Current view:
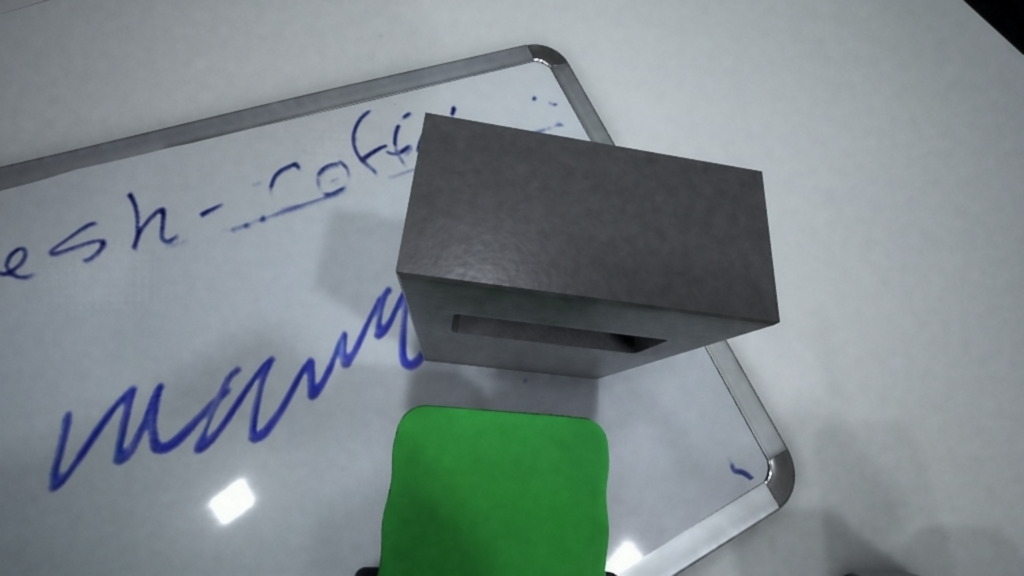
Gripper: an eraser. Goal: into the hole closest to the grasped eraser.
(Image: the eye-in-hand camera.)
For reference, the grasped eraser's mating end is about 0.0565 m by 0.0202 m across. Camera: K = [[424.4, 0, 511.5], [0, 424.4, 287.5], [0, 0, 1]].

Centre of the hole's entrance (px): (554, 335)
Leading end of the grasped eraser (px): (503, 410)
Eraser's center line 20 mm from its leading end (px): (498, 487)
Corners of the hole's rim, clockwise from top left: (452, 313), (670, 340), (635, 353), (451, 332)
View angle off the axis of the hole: 77°
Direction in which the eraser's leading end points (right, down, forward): [0.07, -0.95, 0.31]
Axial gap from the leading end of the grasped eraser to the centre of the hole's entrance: 22 mm
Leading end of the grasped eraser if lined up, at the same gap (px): (550, 413)
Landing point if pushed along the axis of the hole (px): (510, 335)
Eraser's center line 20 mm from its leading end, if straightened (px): (496, 487)

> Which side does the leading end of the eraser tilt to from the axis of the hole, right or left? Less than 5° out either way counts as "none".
none

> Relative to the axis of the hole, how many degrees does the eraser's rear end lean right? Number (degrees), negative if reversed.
1

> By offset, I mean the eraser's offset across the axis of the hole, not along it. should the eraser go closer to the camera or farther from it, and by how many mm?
closer to the camera, 4 mm

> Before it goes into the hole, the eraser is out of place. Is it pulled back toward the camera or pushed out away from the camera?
Pushed out

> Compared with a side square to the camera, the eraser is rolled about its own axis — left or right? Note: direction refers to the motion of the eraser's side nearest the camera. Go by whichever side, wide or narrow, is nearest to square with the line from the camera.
Right

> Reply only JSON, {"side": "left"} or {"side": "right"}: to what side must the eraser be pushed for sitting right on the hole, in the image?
{"side": "right"}

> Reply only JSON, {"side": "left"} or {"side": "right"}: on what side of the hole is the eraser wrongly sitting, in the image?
{"side": "left"}

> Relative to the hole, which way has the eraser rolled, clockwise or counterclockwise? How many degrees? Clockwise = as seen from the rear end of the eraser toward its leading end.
0°
